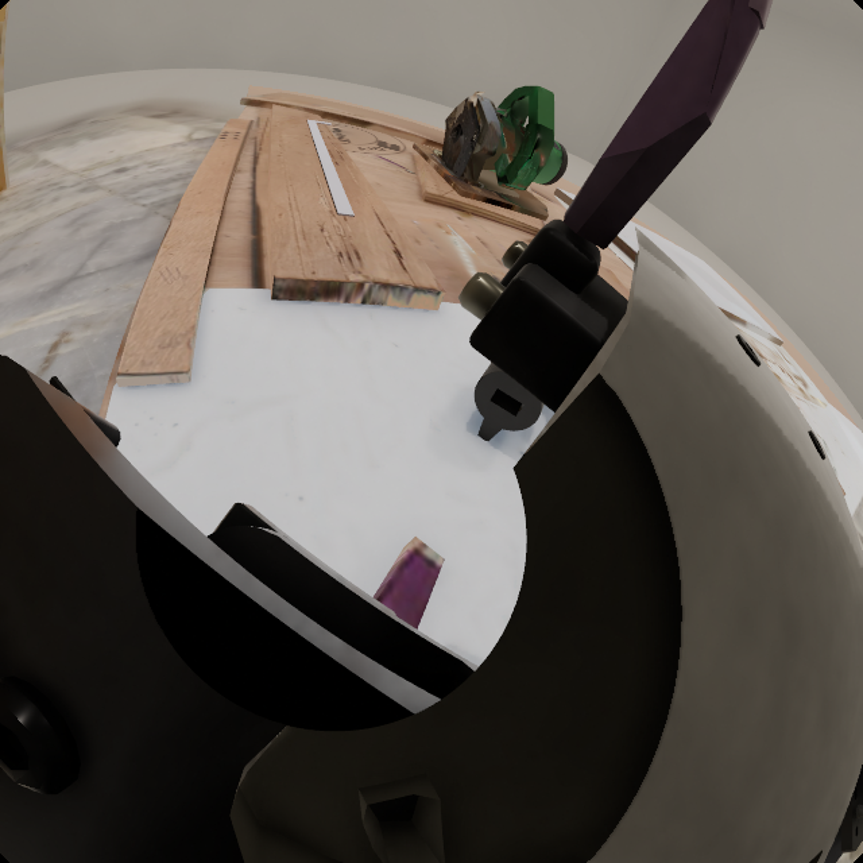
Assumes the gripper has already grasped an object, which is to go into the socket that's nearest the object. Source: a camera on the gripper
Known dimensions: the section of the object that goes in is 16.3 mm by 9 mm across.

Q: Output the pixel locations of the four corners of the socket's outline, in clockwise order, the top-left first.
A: (497,388), (524,405), (516,416), (489,400)

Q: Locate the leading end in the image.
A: (424,552)

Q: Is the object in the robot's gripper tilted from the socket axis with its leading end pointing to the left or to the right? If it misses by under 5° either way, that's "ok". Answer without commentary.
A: ok

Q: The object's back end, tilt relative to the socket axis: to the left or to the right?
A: right

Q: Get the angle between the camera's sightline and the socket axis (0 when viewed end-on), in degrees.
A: 37

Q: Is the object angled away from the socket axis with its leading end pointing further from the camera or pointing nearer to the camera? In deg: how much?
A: 12° further

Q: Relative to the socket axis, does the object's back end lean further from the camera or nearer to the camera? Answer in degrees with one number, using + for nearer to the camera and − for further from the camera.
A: 12

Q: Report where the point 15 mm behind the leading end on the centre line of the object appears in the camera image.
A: (409,581)

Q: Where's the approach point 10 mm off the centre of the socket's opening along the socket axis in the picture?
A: (501,412)

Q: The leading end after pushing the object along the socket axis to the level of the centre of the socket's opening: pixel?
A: (508,398)

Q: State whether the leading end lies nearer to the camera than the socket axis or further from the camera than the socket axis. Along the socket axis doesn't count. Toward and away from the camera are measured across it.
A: nearer

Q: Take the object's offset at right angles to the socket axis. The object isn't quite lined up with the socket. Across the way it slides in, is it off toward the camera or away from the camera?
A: toward

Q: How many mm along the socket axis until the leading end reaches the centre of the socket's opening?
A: 106.9 mm

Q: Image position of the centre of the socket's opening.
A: (506,402)

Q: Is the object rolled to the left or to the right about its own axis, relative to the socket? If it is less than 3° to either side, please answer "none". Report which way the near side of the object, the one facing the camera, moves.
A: right

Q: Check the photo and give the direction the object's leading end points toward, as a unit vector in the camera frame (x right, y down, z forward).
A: [0.32, -0.46, 0.83]

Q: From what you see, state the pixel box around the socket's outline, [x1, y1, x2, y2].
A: [489, 388, 524, 416]
